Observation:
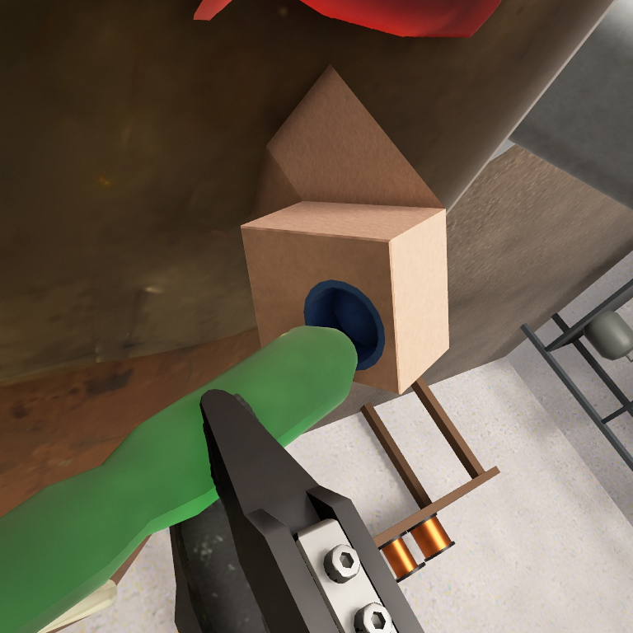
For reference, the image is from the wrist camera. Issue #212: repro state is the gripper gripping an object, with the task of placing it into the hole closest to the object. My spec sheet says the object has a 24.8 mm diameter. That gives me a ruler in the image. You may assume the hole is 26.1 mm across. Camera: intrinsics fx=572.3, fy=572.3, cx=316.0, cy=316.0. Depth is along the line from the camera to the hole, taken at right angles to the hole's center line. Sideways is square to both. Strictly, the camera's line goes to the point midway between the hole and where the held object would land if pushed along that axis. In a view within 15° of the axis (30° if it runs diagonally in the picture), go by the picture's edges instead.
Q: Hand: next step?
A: Swing the object's back end 6° farther from the camera, pivoting on its leading end. Shift the object 5.2 mm up in the image and 4.2 mm farther from the camera. Then slide it straight in.
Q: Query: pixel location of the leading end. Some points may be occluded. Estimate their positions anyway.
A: x=334, y=353
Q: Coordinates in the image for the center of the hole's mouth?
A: x=342, y=326
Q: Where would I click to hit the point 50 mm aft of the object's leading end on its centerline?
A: x=215, y=434
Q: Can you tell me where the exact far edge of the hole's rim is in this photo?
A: x=319, y=343
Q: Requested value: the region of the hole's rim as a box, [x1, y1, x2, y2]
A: [309, 287, 377, 363]
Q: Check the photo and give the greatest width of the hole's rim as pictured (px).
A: 83 px
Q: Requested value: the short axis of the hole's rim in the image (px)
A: 59 px
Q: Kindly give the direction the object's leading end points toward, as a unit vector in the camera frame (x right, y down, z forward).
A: [0.56, -0.32, 0.76]
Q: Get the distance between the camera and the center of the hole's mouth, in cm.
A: 18.1 cm
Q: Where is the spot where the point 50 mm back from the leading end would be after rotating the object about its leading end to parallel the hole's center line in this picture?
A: x=209, y=445
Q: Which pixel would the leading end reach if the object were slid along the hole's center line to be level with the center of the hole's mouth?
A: x=360, y=334
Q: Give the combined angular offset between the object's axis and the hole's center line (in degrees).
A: 6°
